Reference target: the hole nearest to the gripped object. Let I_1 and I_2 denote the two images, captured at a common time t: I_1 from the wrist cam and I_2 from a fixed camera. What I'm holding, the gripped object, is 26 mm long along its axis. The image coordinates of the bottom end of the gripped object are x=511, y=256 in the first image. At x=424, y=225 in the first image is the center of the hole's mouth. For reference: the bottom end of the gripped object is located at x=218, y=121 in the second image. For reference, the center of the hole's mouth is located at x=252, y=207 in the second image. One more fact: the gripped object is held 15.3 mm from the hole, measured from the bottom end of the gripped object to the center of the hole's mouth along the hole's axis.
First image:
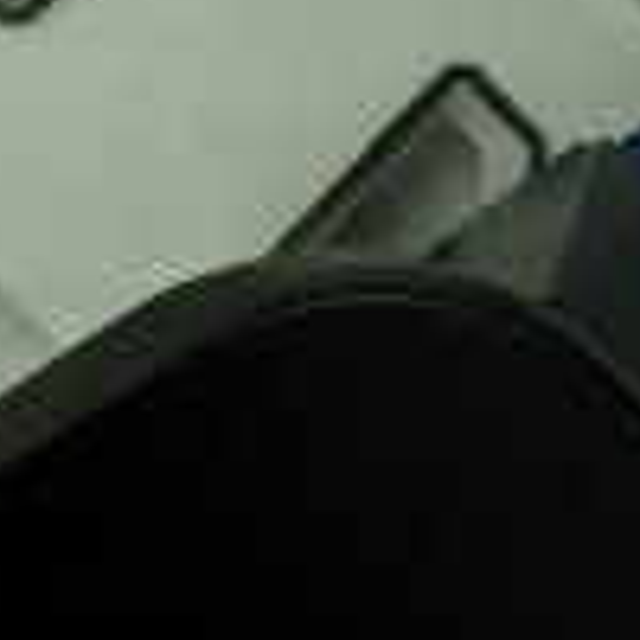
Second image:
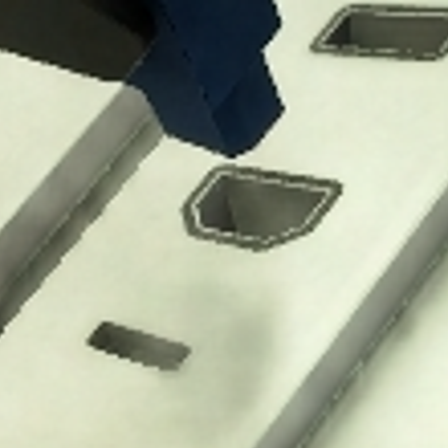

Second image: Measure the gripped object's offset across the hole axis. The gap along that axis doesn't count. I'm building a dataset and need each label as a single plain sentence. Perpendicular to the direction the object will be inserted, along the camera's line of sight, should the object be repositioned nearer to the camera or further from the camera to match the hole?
It should be repositioned further from the camera.
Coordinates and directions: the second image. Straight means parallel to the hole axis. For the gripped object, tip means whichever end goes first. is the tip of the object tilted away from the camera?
yes
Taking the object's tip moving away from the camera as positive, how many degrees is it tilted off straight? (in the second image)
6°
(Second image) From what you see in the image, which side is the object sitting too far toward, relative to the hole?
The left
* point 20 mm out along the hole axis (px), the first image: x=494, y=242
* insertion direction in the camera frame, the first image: [-0.22, 0.09, 0.97]
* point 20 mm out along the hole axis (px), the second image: x=215, y=70
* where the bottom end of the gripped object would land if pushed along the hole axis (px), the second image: x=246, y=221
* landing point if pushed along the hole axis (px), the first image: x=456, y=242
